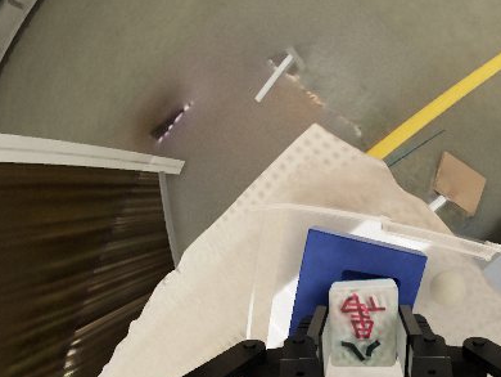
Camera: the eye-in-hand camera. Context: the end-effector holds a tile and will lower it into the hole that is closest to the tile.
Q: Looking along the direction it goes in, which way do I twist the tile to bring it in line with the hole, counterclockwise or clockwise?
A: Twist it 14° clockwise.
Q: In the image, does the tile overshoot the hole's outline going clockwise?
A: No.
